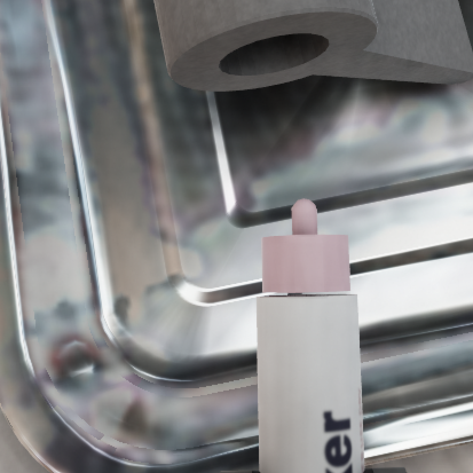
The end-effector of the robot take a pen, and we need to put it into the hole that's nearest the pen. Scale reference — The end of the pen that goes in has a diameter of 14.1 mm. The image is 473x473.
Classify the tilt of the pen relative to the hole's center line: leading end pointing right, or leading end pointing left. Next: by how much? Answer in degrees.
right, 10.9°
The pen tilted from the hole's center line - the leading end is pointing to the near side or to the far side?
near side
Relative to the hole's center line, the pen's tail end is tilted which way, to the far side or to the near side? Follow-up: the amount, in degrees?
far side, 1.6°
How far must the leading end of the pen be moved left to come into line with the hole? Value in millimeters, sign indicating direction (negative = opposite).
-0.5
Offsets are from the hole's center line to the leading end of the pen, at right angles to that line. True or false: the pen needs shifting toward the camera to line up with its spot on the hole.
False
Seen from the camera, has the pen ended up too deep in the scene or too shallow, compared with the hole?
Too shallow
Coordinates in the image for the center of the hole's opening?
(274, 55)
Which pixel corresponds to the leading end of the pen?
(303, 198)
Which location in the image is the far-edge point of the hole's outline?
(277, 71)
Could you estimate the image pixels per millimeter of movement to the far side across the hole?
1.8
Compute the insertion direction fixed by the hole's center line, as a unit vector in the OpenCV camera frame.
[-0.21, -0.95, 0.21]
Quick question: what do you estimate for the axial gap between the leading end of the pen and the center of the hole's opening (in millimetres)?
26.3 mm
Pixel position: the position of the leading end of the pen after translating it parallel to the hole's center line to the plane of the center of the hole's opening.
(270, 50)
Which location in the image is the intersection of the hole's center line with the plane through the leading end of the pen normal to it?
(306, 200)
